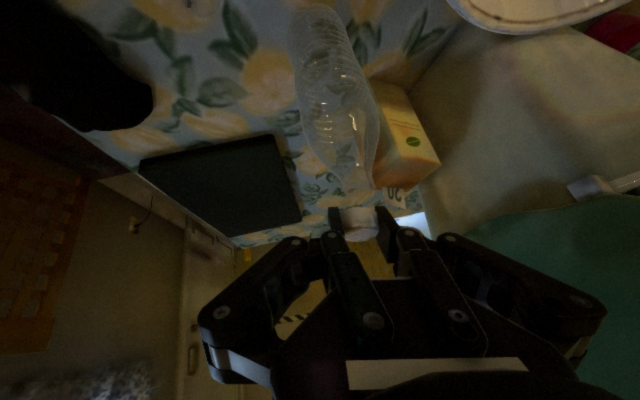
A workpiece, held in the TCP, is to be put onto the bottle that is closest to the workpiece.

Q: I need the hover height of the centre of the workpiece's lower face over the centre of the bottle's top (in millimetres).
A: 18
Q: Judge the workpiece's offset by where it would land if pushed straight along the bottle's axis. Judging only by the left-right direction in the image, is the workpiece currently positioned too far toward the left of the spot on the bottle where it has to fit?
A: Yes
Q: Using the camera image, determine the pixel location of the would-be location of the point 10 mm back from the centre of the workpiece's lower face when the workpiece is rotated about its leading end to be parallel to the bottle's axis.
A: (360, 229)
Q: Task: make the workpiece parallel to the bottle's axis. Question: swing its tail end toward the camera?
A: No
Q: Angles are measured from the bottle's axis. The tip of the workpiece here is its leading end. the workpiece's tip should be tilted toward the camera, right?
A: yes
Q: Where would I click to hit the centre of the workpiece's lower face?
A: (356, 215)
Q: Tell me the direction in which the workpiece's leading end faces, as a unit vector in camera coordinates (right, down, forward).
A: [-0.03, -0.87, 0.50]
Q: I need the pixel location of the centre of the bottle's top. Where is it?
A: (360, 190)
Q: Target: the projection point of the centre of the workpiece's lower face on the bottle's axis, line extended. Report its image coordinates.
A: (366, 213)
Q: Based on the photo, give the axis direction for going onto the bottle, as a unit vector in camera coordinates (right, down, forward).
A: [-0.18, -0.88, 0.45]
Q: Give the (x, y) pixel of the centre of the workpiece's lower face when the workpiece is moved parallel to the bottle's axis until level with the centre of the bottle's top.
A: (350, 192)
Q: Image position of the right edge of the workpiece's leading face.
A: (377, 212)
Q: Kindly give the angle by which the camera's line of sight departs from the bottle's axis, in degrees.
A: 63.5
